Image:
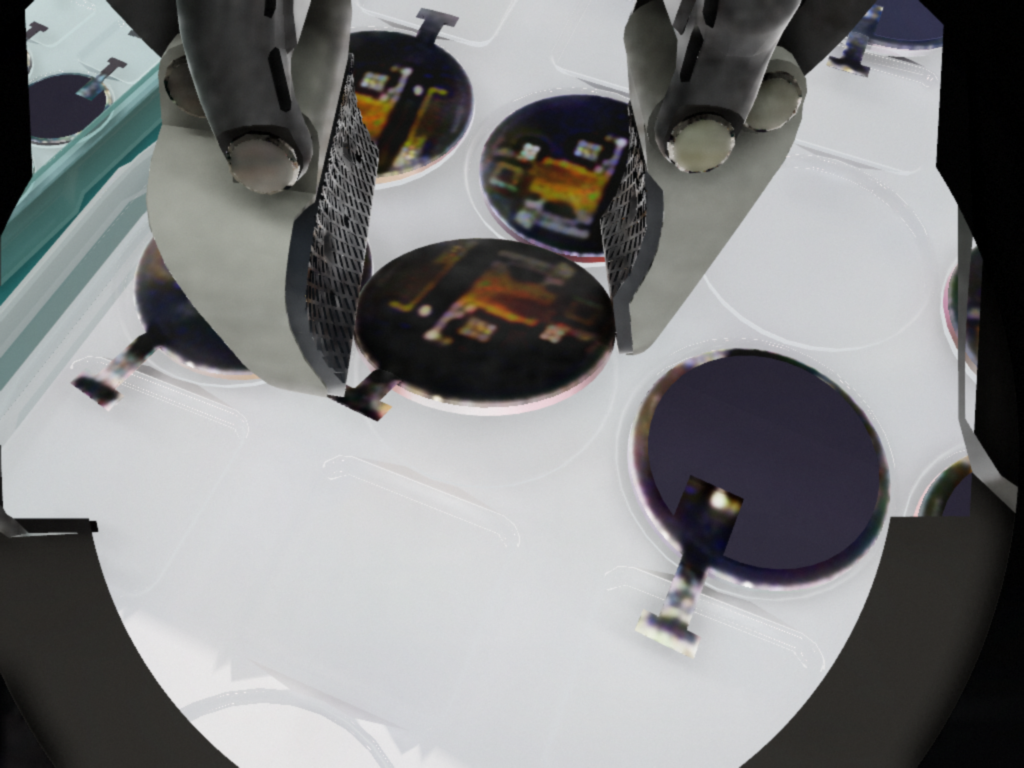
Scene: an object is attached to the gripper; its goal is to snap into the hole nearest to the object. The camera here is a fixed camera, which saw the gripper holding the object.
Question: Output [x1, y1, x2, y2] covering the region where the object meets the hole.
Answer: [200, 90, 660, 550]
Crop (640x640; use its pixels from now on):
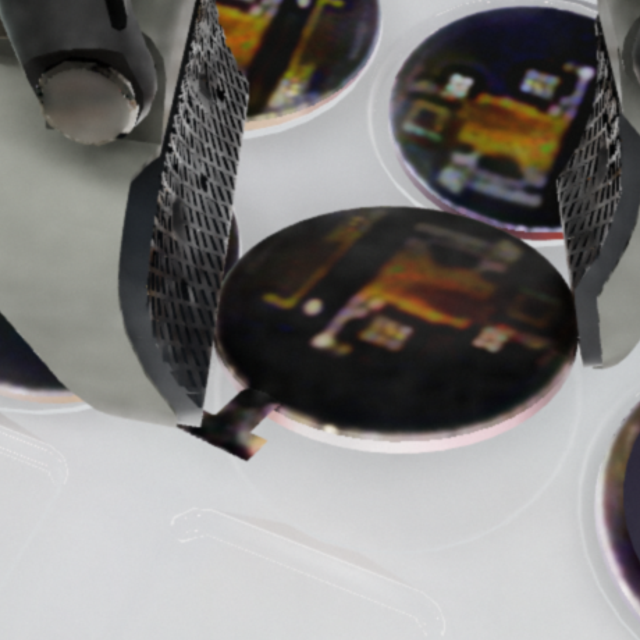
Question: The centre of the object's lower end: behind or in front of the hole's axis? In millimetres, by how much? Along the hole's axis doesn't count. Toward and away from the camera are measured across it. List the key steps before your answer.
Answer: Lower end at [396, 326], hole at [397, 382]
Gap along the axis ≈ 9.1 mm
Pushed straight in, it lands at [396, 363]
Its miss has a component of 19.8 px away from the viewer
Scale that way ≈ 6.49 px/mm
Offset = 19.8 / 6.49 = 3.1 mm
Answer: Behind, 3.1 mm
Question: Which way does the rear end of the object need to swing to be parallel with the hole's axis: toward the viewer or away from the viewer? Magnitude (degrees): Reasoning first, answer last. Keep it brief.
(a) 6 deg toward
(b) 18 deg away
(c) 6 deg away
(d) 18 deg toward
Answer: Lower end at [396, 326]
10 mm back along its center line: [398, 262]
If it were straight, that would be at [397, 281]
The difference has a component of 21.1 px away from the viewer
At about 6.87 px/mm, that's 21.1 / 6.87 = 3.1 mm
Its rear end leans asin(3.1 / 10) = 18° that way, so its lower end points toward the viewer
Answer: d
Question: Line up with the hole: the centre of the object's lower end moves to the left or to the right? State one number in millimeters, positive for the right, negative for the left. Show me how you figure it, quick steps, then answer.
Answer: Lower end at [396, 326], hole at [397, 382]
Gap along the axis ≈ 9.1 mm
Pushed straight in, it lands at [396, 363]
Its miss has a component of 0.7 px to the left
Scale that way ≈ 7.51 px/mm
Offset = 0.7 / 7.51 = 0.1 mm
Answer: +0.1
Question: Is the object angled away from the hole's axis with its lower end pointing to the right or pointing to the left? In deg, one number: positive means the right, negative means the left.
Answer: -1
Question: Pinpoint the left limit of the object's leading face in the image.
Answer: [214, 322]
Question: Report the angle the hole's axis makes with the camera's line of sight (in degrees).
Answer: 30 deg
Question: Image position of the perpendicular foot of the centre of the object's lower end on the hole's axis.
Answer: [397, 346]
